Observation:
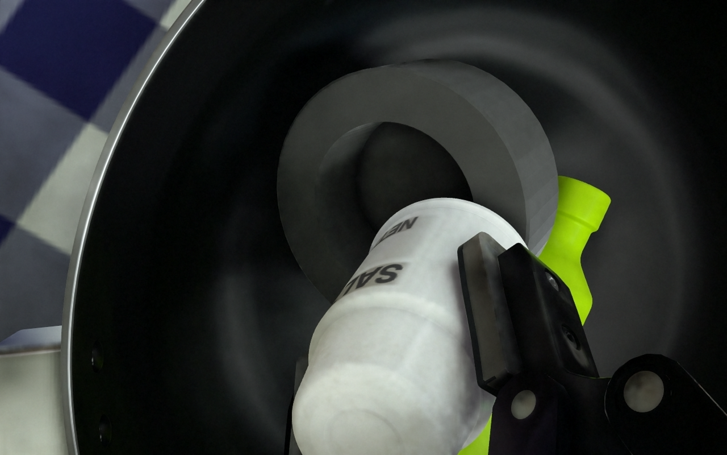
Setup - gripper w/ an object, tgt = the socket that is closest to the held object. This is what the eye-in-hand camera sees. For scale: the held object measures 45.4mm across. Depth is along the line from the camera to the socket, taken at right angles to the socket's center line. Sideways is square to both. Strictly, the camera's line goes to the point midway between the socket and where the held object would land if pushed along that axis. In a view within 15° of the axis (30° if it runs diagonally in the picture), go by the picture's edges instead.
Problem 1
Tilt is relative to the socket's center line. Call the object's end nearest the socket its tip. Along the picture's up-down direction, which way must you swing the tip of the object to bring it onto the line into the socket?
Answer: Downward
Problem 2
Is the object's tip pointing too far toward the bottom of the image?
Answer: No
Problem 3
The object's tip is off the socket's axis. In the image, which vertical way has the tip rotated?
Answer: Up
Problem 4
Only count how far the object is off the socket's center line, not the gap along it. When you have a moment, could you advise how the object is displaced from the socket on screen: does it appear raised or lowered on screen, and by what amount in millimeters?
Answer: Lowered, 24.5 mm
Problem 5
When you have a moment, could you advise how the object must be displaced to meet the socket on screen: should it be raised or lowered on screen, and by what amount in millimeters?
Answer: Raised, 24.5 mm
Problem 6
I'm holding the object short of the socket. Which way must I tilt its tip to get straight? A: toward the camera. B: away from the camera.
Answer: A
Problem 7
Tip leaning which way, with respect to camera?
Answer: Away from the camera.
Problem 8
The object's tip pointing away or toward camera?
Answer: away
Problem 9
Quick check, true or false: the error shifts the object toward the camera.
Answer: True
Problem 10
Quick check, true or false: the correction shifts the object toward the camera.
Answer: False
